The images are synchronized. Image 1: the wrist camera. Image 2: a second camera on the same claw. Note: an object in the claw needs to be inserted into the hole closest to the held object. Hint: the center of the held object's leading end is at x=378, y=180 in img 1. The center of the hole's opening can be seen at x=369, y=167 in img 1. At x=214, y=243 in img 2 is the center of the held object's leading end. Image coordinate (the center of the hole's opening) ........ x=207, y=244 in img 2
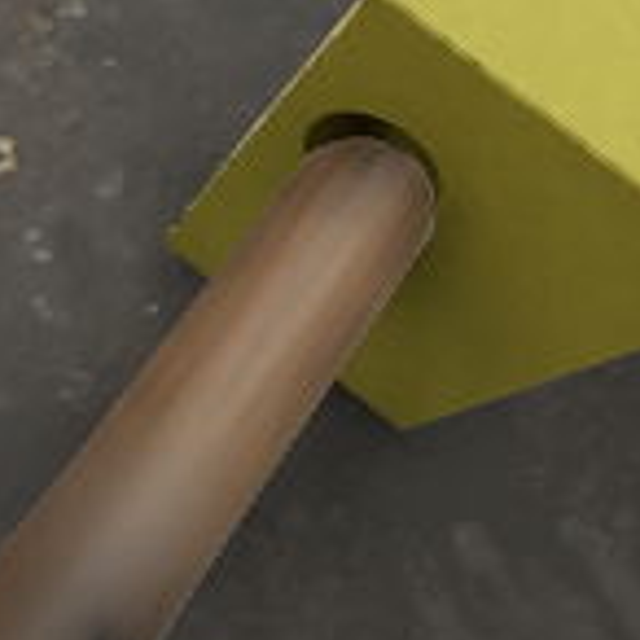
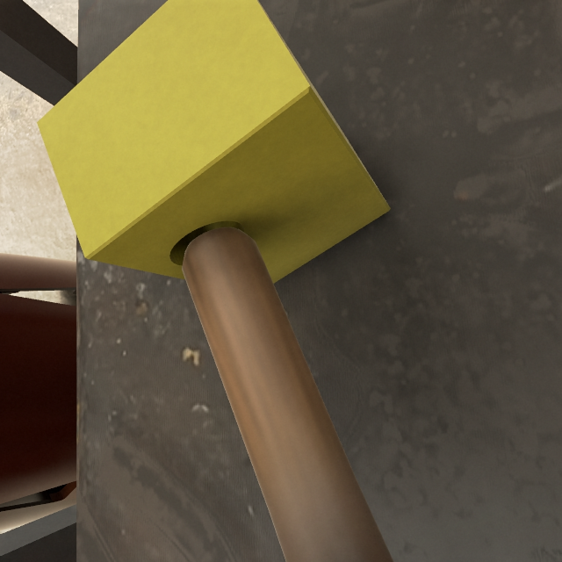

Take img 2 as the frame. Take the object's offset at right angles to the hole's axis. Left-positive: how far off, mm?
-2 mm
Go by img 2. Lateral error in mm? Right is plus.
2 mm
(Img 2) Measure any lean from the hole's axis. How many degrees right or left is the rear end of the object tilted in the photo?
3° left.
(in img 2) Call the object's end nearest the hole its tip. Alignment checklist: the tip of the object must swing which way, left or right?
left
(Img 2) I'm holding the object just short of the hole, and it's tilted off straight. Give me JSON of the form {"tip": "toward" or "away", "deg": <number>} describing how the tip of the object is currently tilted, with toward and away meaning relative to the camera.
{"tip": "away", "deg": 4}
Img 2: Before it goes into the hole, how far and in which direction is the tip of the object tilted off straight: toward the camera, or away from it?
4° away from the camera
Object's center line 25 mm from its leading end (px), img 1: x=301, y=286
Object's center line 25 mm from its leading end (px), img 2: x=244, y=321
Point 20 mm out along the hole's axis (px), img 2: x=235, y=304
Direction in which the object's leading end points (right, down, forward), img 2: [-0.37, -0.85, 0.37]
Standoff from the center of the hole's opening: 1 mm
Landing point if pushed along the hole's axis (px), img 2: x=212, y=240
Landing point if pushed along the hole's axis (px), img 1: x=381, y=175
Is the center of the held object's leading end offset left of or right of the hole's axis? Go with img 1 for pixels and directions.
Right
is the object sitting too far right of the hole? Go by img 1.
yes
